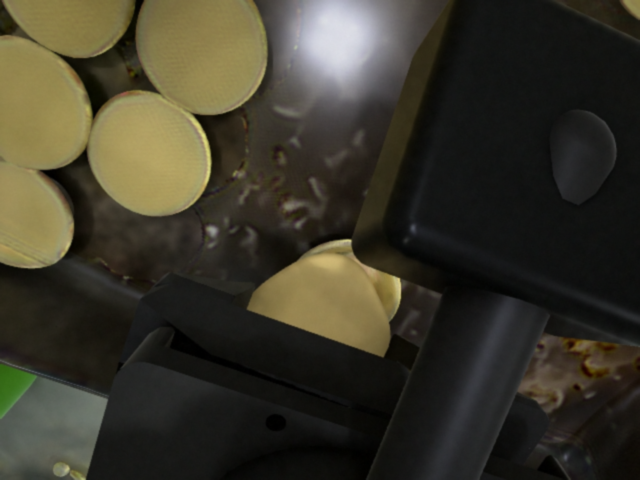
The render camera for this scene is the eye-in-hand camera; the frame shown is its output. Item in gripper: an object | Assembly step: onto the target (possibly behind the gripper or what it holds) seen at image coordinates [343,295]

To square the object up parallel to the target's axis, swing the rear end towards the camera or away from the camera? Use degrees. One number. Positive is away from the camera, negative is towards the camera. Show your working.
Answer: If it were straight, the object would be seen about 32° from end-on
It's seen about 29° from end-on
Its rear end leans 32 - 29 = 3° towards the camera, so its leading end points away from the camera
Final answer: 3

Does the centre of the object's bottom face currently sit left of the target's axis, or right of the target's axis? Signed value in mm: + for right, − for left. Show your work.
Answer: Leading end at x=320, y=322, target at x=343, y=295
Gap along the axis ≈ 4.7 mm
Pushed straight on, it lands at x=320, y=316
Its miss has a component of 23.6 px left
Scale that way ≈ 2.11 px/mm
Offset = 23.6 / 2.11 = 11.2 mm
Final answer: -11.2

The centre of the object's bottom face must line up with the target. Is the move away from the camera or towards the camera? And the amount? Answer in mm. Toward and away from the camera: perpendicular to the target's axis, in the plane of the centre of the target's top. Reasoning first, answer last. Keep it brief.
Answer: Leading end at x=320, y=322, target at x=343, y=295
Gap along the axis ≈ 4.7 mm
Pushed straight on, it lands at x=320, y=316
Its miss has a component of 21.3 px away from the camera
Scale that way ≈ 1.86 px/mm
Offset = 21.3 / 1.86 = 11.5 mm
Final answer: 11.5 mm towards

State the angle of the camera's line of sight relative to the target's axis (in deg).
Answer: 28

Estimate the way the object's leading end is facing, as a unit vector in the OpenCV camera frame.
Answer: [0.01, -0.29, 0.96]

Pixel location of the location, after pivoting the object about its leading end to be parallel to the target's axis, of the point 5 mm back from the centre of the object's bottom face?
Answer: x=319, y=328
